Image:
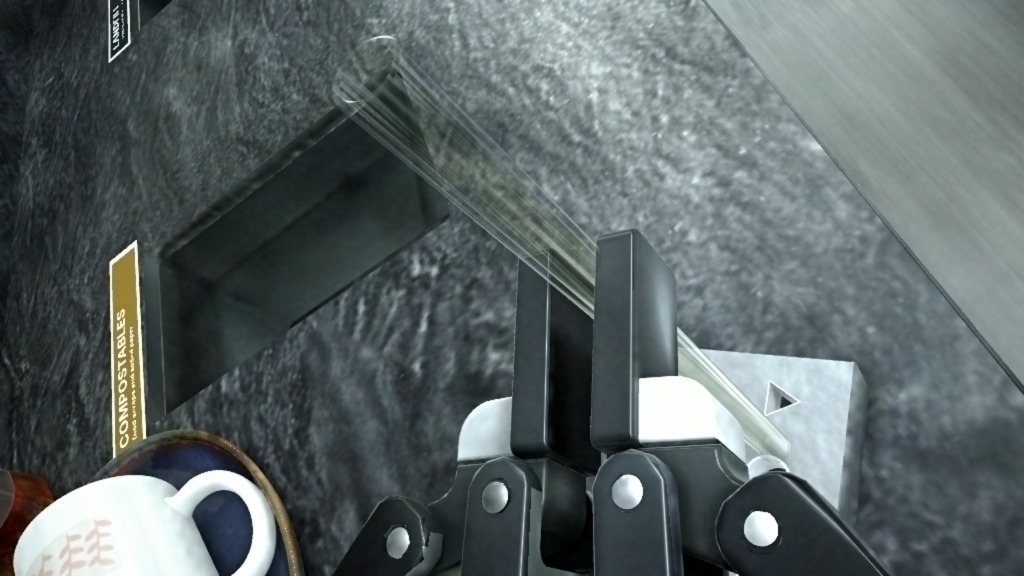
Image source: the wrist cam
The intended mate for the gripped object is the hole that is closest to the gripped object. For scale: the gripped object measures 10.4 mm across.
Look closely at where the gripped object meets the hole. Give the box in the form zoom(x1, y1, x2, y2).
zoom(690, 380, 850, 540)
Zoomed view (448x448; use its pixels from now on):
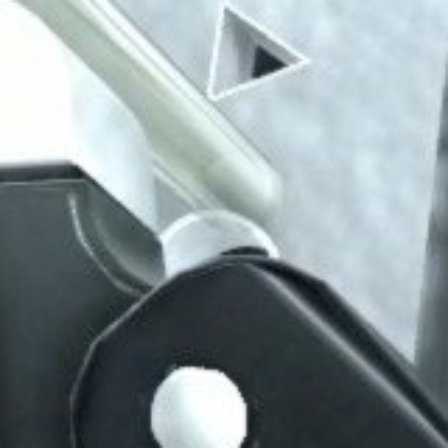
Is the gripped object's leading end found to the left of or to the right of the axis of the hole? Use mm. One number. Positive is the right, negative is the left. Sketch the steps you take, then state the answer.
Leading end at (235, 189), hole at (214, 274)
Gap along the axis ≈ 9.7 mm
Pushed straight in, it lands at (254, 207)
Its miss has a component of 49.4 px to the right
Scale that way ≈ 8.58 px/mm
Offset = 49.4 / 8.58 = 5.8 mm
=> 5.8
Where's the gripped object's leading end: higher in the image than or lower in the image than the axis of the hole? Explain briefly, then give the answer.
Leading end at (235, 189), hole at (214, 274)
Gap along the axis ≈ 9.7 mm
Pushed straight in, it lands at (254, 207)
Its miss has a component of 63.2 px toward the top of the picture
Scale that way ≈ 8.47 px/mm
Offset = 63.2 / 8.47 = 7.5 mm
=> higher
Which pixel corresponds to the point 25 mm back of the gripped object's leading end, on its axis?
(180, 139)
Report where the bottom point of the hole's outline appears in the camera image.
(223, 333)
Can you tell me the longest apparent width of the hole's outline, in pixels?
119
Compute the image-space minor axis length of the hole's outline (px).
113
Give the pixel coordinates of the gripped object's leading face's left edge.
(190, 195)
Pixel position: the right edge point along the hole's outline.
(273, 268)
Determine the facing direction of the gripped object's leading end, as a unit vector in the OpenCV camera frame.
[0.50, 0.38, 0.78]
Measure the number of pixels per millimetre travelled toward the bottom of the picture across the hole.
8.5
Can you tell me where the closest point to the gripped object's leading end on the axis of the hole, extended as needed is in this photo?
(194, 259)
